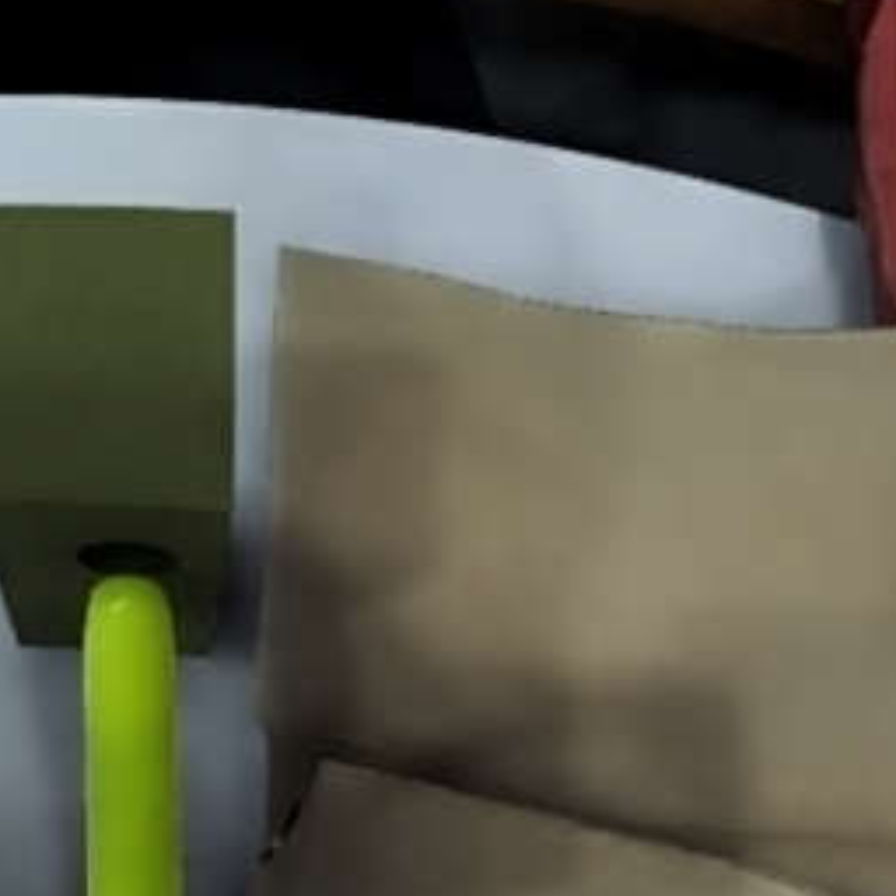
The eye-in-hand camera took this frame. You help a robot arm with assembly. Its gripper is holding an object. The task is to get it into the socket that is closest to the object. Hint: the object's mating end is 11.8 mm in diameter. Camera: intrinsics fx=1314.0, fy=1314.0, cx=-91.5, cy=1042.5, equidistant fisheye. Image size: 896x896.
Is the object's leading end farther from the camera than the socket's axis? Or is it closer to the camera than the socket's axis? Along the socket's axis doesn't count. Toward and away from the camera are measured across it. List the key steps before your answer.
Leading end at (127, 583), socket at (126, 559)
Gap along the axis ≈ 5.1 mm
Pushed straight in, it lands at (129, 547)
Its miss has a component of 12.0 px closer to the camera
Scale that way ≈ 2.51 px/mm
Offset = 12.0 / 2.51 = 4.8 mm
=> Closer
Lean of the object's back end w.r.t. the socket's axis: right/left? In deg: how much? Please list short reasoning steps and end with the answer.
Leading end at (127, 583)
30 mm back along its center line: (133, 804)
If it were straight, that would be at (114, 804)
The difference has a component of 19.6 px right
At about 7.82 px/mm, that's 19.6 / 7.82 = 2.5 mm
Its back end leans asin(2.5 / 30) = 5° that way, so its leading end points left
=> 5° right
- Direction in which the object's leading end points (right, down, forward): [0.00, -1.00, 0.00]
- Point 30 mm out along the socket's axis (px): (114, 772)
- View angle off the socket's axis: 70°
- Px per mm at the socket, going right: 7.4
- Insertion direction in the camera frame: [0.08, -1.00, -0.03]
